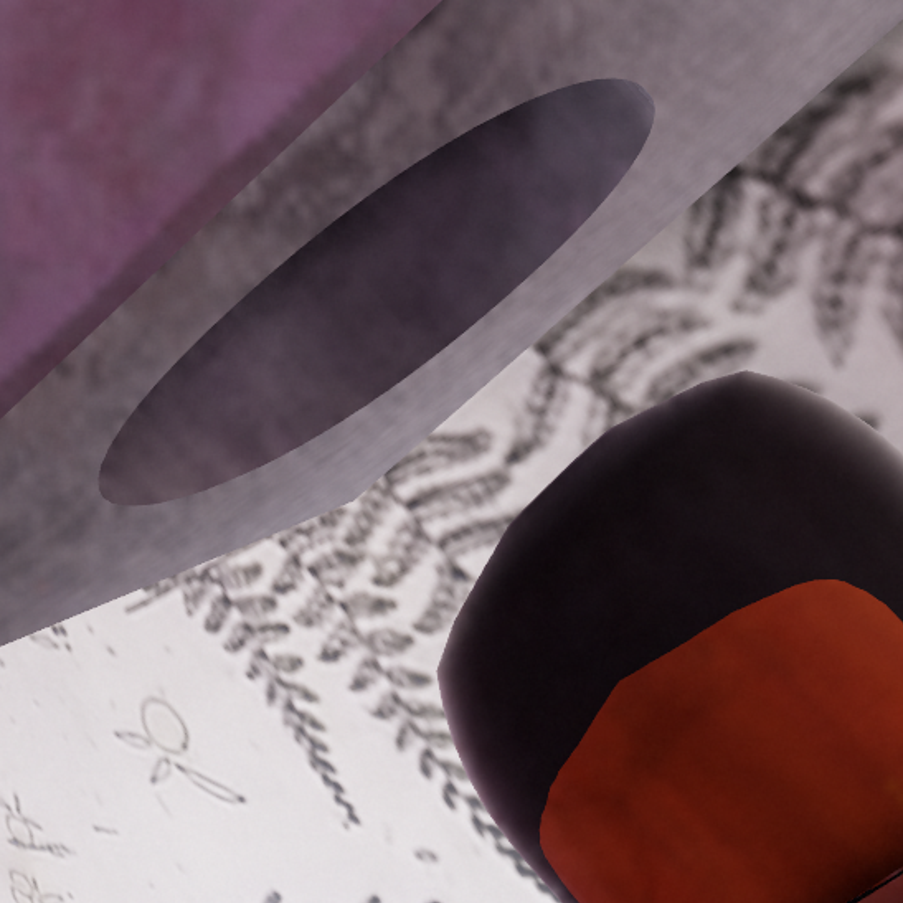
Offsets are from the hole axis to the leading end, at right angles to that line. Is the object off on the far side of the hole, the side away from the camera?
Yes
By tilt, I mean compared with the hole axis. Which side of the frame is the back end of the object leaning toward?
Right
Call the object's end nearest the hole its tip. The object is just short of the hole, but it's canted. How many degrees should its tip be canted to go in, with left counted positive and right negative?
-5°
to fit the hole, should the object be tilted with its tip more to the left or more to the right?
right
